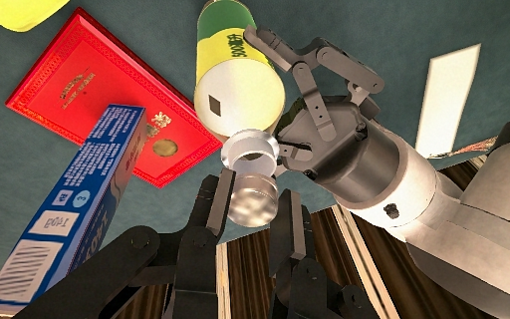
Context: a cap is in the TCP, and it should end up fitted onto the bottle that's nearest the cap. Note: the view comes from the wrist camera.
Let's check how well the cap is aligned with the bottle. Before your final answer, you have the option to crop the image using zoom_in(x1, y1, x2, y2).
zoom_in(190, 130, 290, 230)
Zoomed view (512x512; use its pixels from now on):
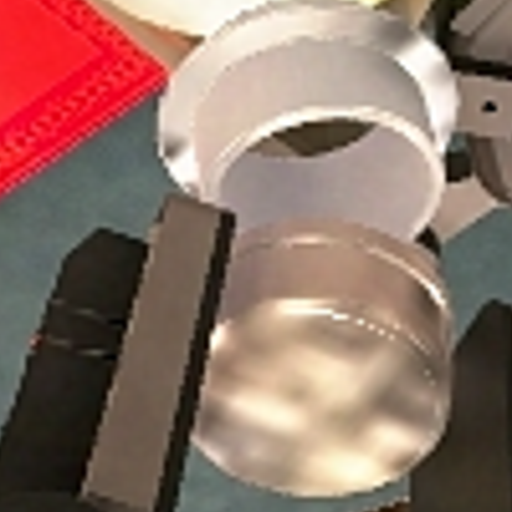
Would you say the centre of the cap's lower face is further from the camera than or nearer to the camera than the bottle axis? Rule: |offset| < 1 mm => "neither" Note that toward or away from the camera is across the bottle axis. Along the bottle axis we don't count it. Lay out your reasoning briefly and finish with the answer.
Leading end at (317, 321), bottle at (324, 198)
Gap along the axis ≈ 5.4 mm
Pushed straight on, it lands at (311, 282)
Its miss has a component of 80.2 px further from the camera
Scale that way ≈ 6.38 px/mm
Offset = 80.2 / 6.38 = 12.6 mm
Answer: further
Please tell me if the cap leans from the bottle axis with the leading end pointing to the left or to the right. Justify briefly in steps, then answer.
Leading end at (317, 321)
10 mm back along its center line: (313, 390)
If it were straight, that would be at (331, 400)
The difference has a component of 15.9 px to the left
At about 10.2 px/mm, that's 15.9 / 10.2 = 1.6 mm
Its rear end leans asin(1.6 / 10) = 9° that way, so its leading end points to the right
Answer: right
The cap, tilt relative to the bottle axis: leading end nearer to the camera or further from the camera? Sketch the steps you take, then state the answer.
If it were straight, the cap would be seen about 52° from end-on
It's seen about 42° from end-on
Its rear end leans 52 - 42 = 10° nearer to the camera, so its leading end points further from the camera
Answer: further
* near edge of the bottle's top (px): (309, 109)
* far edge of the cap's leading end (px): (331, 416)
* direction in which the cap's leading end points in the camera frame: [0.04, -0.57, 0.82]
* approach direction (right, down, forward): [-0.14, -0.69, 0.71]
